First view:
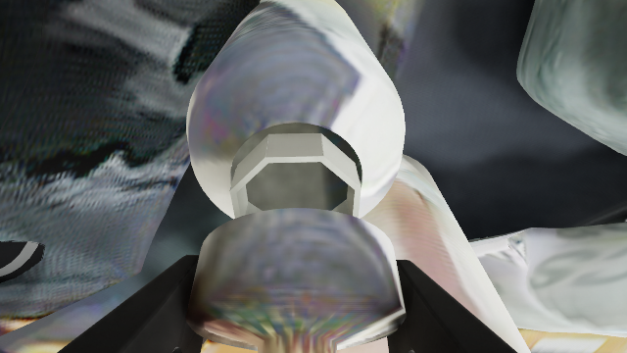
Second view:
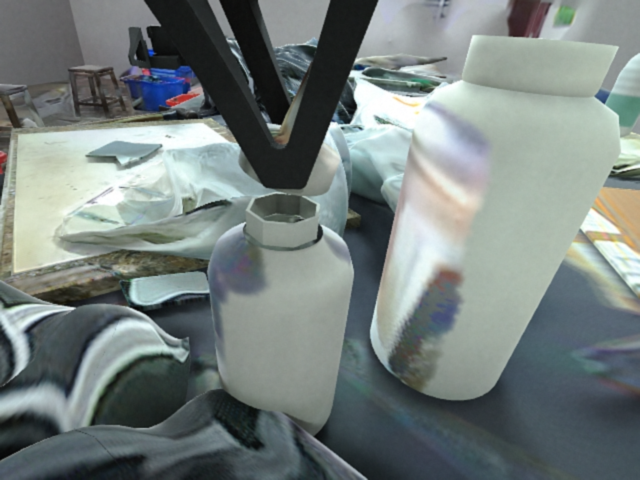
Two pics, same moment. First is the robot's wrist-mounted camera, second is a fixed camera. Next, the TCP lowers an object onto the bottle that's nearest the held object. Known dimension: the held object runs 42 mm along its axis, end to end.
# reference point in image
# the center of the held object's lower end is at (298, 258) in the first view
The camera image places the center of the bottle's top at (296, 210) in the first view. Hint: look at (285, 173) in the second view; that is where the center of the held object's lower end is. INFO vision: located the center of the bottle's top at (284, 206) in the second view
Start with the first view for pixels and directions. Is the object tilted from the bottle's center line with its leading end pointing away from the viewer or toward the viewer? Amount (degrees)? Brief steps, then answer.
If it were straight, the object would be seen about 49° from end-on
It's seen about 64° from end-on
Its tail end leans 64 - 49 = 15° away from the viewer, so its leading end points toward the viewer
Final answer: 15 degrees toward
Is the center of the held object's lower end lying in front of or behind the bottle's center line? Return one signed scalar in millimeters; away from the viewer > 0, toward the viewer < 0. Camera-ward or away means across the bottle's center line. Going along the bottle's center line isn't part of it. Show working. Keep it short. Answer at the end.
The first view: leading end at (298, 258), bottle at (296, 210)
The second view: leading end at (285, 173), bottle at (284, 206)
Let g be the gap along the axis, d the offset away from the first view's camera, and s the offset to the right in the first view
s ≈ 0.5 mm
In the first view it looks 9.5 mm out along the axis: 0.66 g + 0.75 d = 9.5
In the second view it looks 13.1 mm out along the axis: 0.9 g - 0.08 d + 0.43 s = 13.1
Solving: g = 14.3 mm, d = 0.1 mm
Final answer: 0.1
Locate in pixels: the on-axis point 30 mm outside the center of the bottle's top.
(294, 334)
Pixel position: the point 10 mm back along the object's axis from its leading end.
(297, 309)
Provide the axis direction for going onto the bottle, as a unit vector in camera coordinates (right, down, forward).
[-0.03, -0.58, 0.82]
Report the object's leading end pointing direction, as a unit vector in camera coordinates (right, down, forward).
[-0.02, -0.76, 0.65]
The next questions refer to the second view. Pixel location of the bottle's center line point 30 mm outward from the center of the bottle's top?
(285, 133)
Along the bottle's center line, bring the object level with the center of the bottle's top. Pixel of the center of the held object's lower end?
(284, 206)
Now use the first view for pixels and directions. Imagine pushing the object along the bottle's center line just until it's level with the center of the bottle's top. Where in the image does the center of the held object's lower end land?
(298, 210)
